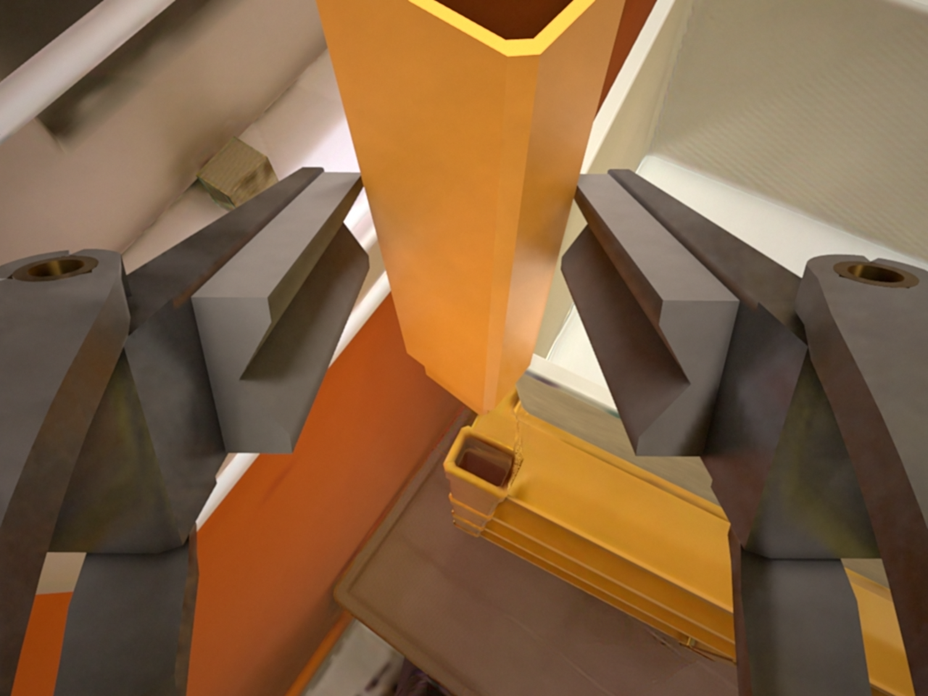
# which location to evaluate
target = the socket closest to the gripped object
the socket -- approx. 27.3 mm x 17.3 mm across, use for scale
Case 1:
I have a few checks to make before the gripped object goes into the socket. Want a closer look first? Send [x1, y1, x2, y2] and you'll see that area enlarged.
[230, 180, 600, 550]
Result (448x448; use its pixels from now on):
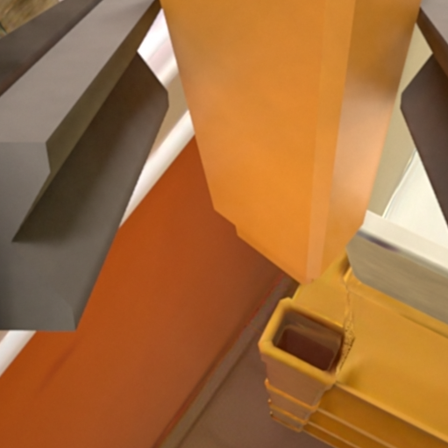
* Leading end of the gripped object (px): (287, 237)
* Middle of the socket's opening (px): (307, 340)
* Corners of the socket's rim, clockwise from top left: (287, 308), (344, 337), (327, 374), (269, 344)
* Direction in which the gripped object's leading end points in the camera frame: [0.01, 0.39, 0.92]
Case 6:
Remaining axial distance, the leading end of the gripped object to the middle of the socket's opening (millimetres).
Unclear from nearly end-on: probably 102 to 134 mm. A side view would settle it.
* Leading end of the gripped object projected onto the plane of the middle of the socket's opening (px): (283, 318)
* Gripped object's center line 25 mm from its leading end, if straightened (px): (289, 207)
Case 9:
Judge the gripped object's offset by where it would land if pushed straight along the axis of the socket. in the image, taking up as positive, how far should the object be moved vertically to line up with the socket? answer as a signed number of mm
-9.4 mm
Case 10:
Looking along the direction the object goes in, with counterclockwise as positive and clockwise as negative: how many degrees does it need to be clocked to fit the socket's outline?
12°
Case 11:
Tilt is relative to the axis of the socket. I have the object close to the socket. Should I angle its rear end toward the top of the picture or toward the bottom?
Bottom
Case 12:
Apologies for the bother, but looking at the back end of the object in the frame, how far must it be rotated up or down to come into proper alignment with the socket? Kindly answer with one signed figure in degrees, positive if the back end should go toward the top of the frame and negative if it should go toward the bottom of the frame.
-3°
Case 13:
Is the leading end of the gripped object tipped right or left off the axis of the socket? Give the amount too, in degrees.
1 deg right
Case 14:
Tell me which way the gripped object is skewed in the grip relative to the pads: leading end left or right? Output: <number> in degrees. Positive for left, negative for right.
-1
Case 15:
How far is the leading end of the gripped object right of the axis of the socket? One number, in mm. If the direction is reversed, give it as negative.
-10.2
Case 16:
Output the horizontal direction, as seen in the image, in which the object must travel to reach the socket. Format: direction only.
right
